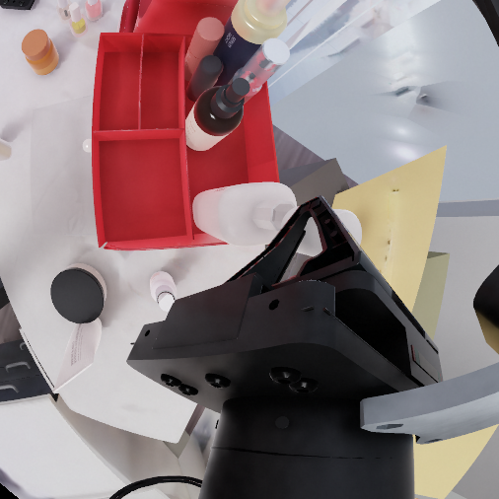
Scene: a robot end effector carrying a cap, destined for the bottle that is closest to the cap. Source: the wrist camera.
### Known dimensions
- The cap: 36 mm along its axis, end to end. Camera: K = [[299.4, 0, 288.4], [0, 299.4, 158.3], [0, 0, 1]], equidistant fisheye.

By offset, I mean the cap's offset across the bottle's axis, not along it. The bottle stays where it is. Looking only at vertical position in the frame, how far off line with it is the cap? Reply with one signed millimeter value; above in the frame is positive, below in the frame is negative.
-7 mm
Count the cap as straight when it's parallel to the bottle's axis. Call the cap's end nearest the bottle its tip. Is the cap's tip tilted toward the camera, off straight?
Yes.
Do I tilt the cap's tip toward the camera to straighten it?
No.
